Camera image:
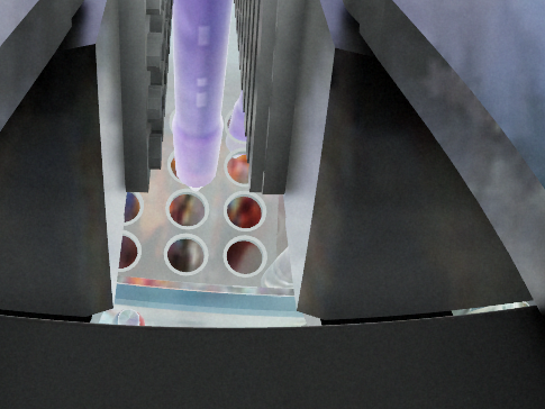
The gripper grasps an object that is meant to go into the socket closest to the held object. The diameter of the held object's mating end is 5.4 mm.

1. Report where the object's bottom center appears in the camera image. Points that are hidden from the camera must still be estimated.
[195, 189]
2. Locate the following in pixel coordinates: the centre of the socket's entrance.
[187, 208]
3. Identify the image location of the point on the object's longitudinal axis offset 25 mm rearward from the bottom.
[196, 155]
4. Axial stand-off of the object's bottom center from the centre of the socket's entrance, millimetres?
32.4 mm
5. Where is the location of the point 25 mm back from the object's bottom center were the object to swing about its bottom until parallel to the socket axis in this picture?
[203, 159]
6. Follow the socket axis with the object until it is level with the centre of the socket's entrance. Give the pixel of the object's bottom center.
[187, 218]
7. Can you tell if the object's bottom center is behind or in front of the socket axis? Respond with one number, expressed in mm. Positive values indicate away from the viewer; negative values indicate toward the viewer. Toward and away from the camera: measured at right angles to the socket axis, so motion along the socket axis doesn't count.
-3.1
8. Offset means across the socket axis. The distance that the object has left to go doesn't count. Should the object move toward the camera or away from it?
away
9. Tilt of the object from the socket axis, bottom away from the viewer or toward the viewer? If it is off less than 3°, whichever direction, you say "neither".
neither
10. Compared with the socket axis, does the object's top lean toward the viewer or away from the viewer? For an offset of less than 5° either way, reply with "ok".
ok
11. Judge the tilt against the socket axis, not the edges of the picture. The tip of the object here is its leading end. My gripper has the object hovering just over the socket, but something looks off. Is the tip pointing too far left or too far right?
Too far right.
